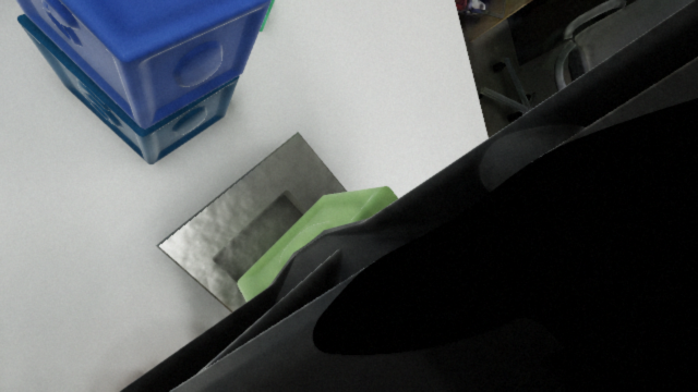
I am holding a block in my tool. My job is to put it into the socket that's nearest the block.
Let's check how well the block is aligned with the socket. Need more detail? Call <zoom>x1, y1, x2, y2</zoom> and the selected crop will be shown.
<zoom>140, 100, 420, 380</zoom>
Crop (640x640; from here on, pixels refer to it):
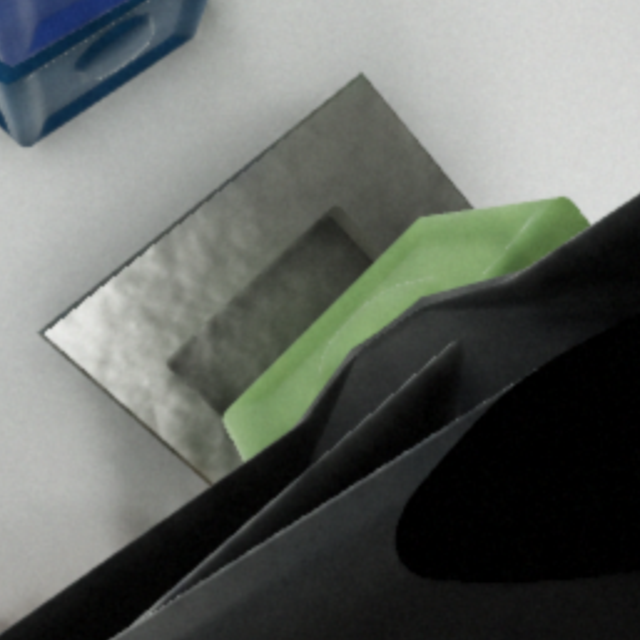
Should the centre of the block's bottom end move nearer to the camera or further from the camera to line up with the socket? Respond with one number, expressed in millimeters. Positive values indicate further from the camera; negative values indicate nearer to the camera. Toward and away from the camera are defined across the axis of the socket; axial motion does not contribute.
-6
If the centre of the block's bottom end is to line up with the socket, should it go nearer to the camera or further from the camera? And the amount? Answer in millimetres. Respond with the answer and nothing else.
nearer, 6 mm
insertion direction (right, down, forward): [-0.52, 0.14, 0.84]
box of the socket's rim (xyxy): [162, 201, 468, 518]
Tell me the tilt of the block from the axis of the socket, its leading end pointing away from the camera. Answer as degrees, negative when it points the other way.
3
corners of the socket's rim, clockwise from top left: [162, 362], [338, 201], [468, 347], [331, 518]
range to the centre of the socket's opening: 17.1 cm
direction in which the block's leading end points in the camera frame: [-0.46, 0.05, 0.88]
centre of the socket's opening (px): [334, 353]
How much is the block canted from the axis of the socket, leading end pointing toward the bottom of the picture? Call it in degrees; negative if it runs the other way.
-6
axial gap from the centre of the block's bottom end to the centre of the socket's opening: 37 mm
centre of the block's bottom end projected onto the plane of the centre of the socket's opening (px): [352, 383]
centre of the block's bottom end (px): [417, 397]
